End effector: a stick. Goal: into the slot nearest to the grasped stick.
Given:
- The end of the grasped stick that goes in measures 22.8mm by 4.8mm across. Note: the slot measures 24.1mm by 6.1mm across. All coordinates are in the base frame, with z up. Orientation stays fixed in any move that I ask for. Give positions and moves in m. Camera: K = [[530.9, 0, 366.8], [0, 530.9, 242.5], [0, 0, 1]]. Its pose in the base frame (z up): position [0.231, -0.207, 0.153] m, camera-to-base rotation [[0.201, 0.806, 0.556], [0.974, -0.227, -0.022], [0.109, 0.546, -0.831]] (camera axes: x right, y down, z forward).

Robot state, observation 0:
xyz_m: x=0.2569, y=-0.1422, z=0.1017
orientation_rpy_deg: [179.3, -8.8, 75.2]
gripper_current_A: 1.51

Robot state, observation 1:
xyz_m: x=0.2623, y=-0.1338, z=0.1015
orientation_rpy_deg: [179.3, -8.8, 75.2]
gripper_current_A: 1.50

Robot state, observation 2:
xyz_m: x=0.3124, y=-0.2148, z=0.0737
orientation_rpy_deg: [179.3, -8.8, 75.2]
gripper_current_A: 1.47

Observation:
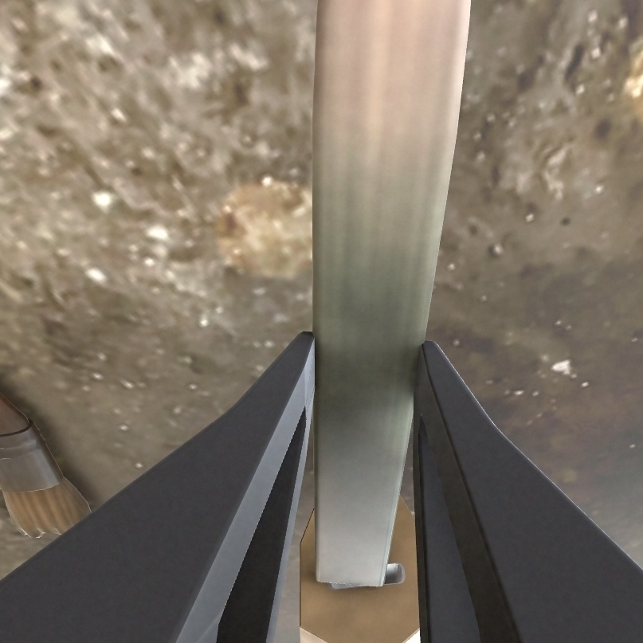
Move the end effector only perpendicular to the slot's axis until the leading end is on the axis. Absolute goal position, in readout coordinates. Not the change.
x=0.3138, y=-0.2094, z=0.0727
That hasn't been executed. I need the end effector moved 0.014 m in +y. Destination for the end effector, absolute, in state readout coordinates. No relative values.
x=0.3124, y=-0.2008, z=0.0737
